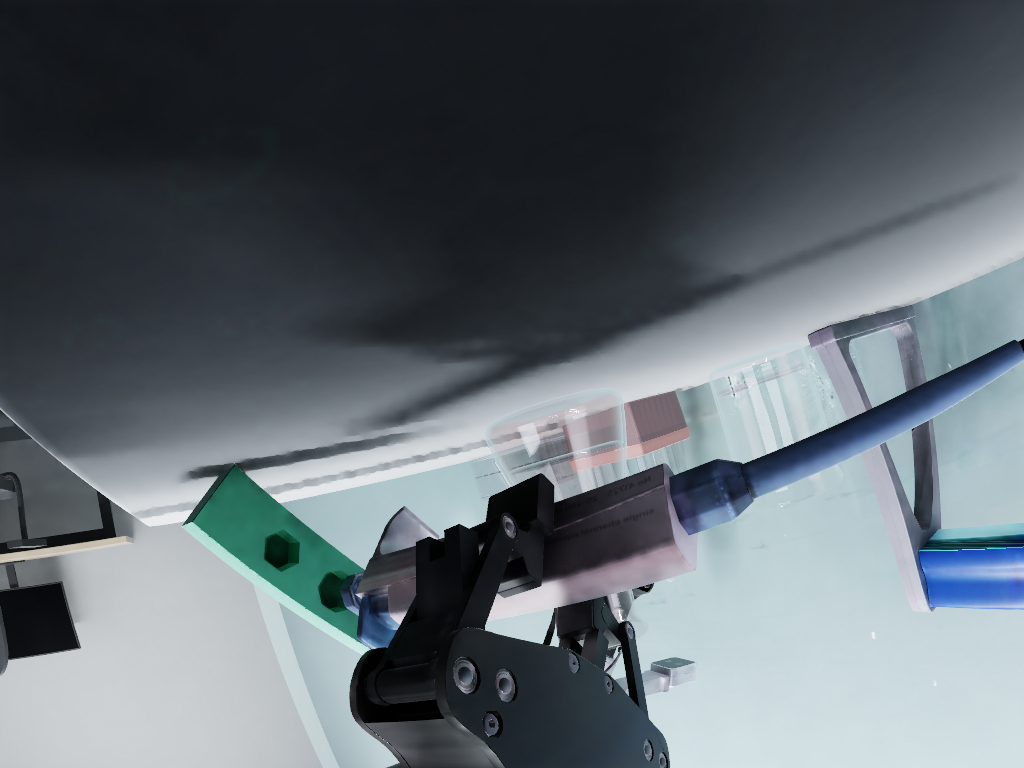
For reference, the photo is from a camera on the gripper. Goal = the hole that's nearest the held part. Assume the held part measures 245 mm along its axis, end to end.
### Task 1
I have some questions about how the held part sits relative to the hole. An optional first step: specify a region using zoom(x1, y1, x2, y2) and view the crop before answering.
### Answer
zoom(270, 510, 430, 670)
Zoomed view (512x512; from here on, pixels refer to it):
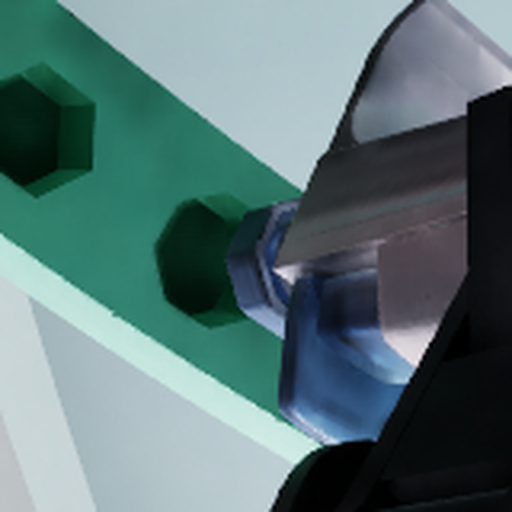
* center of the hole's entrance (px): (217, 260)
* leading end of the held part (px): (281, 270)
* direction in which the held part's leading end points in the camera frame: [-0.79, 0.40, 0.46]
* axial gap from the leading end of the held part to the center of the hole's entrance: 23.5 mm
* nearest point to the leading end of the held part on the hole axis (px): (293, 267)
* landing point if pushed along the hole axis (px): (206, 262)

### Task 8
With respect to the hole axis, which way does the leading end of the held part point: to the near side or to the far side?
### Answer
near side

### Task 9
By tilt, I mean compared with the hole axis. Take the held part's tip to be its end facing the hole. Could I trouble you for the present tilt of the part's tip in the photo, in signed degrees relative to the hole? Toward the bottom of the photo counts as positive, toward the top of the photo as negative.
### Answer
+9.1°

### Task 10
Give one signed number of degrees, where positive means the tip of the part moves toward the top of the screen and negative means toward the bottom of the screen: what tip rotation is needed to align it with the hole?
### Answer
9.1

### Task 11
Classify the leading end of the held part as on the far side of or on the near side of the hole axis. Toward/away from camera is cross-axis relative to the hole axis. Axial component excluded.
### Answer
near side

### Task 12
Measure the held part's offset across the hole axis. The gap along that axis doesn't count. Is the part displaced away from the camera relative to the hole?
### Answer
No
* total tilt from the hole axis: 12.1 deg
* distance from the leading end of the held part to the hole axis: 1.9 mm
